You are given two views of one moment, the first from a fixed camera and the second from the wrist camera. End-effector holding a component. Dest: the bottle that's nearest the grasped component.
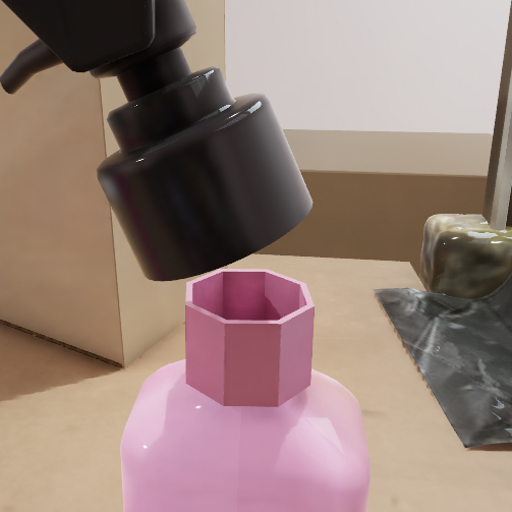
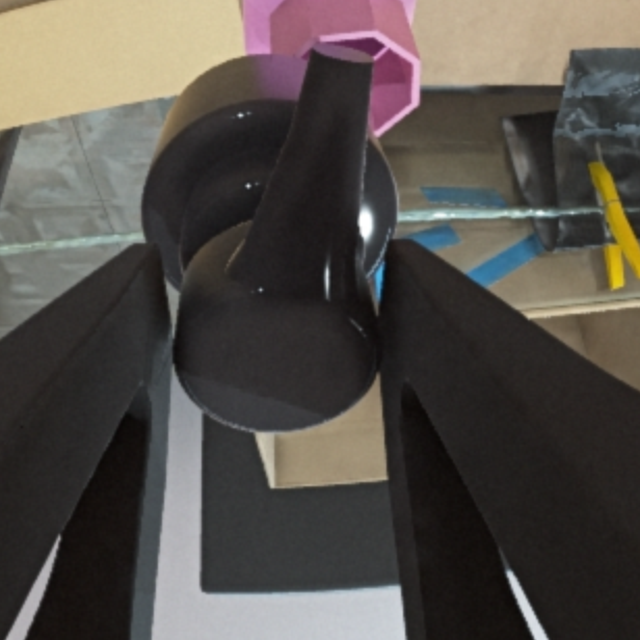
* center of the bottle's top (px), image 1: [247, 293]
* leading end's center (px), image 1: [225, 234]
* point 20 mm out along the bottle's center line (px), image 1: [249, 208]
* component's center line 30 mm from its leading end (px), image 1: [161, 90]
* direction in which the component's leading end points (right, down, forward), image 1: [0.41, 0.90, 0.15]
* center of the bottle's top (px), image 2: [347, 90]
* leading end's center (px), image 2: [266, 157]
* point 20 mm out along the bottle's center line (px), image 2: [360, 171]
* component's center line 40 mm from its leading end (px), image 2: [275, 312]
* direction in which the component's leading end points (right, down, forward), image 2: [-0.02, -0.51, 0.86]
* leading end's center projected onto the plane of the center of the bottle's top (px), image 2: [264, 77]
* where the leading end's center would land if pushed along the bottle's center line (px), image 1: [224, 326]

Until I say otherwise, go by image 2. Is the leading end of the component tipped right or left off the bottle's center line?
left

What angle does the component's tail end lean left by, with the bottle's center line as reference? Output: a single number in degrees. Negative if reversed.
-3

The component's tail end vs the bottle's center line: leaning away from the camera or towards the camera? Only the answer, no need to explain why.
towards

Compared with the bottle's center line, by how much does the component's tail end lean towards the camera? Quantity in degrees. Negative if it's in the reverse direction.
+24

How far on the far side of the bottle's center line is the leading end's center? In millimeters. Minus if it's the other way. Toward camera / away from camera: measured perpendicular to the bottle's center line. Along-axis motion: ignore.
-5
